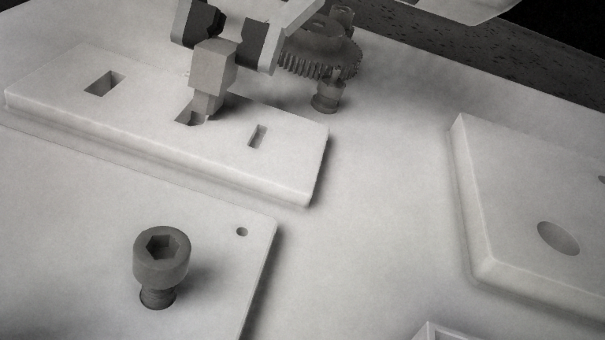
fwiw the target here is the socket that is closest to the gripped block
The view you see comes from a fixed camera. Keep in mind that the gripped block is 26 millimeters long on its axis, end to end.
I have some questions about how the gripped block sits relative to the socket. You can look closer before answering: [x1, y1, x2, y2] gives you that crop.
[140, 20, 260, 140]
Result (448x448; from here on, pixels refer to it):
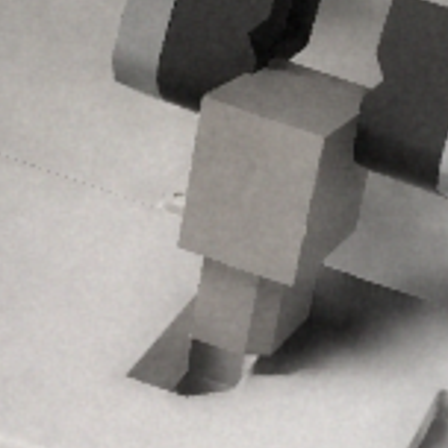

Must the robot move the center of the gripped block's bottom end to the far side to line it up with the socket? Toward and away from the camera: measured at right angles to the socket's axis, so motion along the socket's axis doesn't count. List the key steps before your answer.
Bottom at (254, 323), socket at (206, 347)
Gap along the axis ≈ 2.3 mm
Pushed straight in, it lands at (251, 341)
Its miss has a component of 14.0 px to the far side
Scale that way ≈ 5.15 px/mm
Offset = 14.0 / 5.15 = 2.7 mm
So: No

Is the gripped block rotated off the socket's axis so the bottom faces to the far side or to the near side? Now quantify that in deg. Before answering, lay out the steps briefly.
Bottom at (254, 323)
20 mm back along its center line: (288, 149)
If it were straight, that would be at (279, 160)
The difference has a component of 14.5 px to the far side
At about 4.6 px/mm, that's 14.5 / 4.6 = 3.2 mm
Its upper end leans asin(3.2 / 20) = 9° that way, so its bottom points to the near side
So: 9° to the near side

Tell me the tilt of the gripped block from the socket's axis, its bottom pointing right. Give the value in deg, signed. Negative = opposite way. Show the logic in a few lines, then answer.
Bottom at (254, 323)
20 mm back along its center line: (288, 149)
If it were straight, that would be at (279, 160)
The difference has a component of 8.0 px right
At about 10.1 px/mm, that's 8.0 / 10.1 = 0.8 mm
Its upper end leans asin(0.8 / 20) = 2° that way, so its bottom points left
So: -2

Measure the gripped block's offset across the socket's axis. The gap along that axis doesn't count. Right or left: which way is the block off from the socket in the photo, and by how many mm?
Right, 4.6 mm

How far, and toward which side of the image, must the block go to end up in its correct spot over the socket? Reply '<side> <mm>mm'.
left 4.6mm
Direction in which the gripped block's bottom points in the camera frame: [-0.28, 0.83, 0.48]
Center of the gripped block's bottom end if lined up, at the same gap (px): (208, 330)
